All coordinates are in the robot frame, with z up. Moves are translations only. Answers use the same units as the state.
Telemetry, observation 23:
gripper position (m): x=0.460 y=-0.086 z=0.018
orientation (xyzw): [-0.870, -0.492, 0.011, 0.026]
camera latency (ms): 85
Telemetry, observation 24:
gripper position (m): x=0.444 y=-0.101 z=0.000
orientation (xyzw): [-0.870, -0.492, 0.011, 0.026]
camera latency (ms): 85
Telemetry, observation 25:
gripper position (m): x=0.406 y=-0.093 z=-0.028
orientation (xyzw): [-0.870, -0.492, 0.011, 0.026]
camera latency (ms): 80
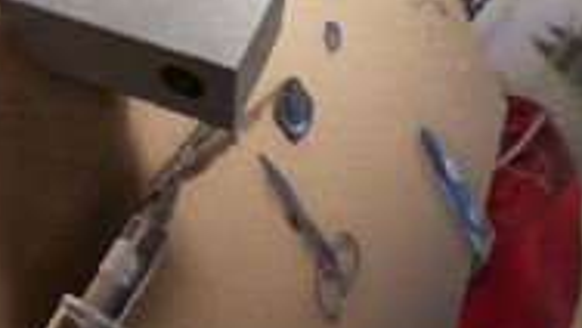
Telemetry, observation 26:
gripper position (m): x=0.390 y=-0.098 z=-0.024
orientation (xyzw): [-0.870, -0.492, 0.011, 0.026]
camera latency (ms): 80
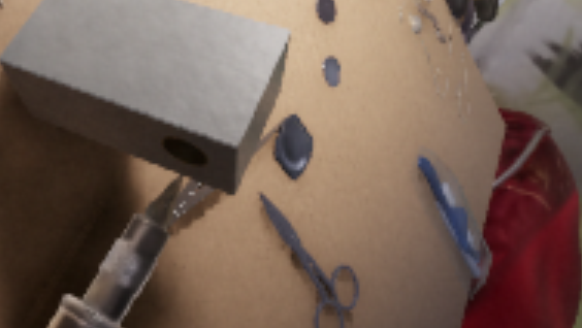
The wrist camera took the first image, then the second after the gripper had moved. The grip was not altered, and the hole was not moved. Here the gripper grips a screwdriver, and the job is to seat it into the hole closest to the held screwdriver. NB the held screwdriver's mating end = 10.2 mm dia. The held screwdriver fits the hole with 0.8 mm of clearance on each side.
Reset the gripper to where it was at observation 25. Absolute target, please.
x=0.406 y=-0.093 z=-0.028
